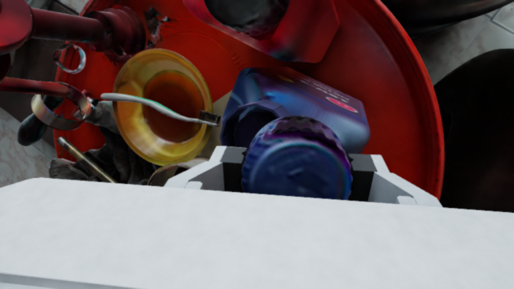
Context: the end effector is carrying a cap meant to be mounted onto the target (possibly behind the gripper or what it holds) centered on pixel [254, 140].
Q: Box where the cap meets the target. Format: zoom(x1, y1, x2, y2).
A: zoom(170, 29, 430, 289)
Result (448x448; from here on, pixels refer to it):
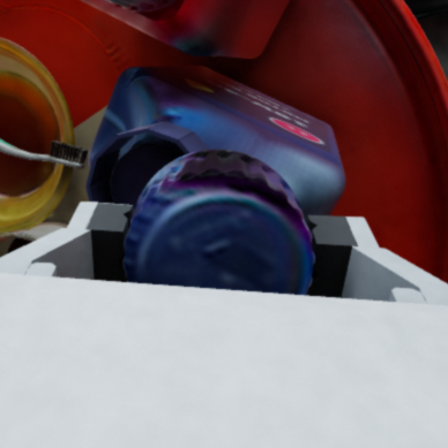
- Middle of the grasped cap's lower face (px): (216, 233)
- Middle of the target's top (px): (144, 192)
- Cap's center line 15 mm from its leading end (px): (216, 250)
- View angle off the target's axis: 22°
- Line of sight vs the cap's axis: 17°
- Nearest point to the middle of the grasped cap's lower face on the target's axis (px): (125, 207)
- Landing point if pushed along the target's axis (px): (226, 215)
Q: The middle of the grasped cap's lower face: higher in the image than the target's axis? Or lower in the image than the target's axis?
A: Lower
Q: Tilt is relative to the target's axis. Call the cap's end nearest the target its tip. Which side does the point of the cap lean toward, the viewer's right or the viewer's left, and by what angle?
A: The viewer's left, 11°
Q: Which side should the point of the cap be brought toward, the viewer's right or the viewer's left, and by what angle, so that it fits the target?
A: The viewer's right, 11°
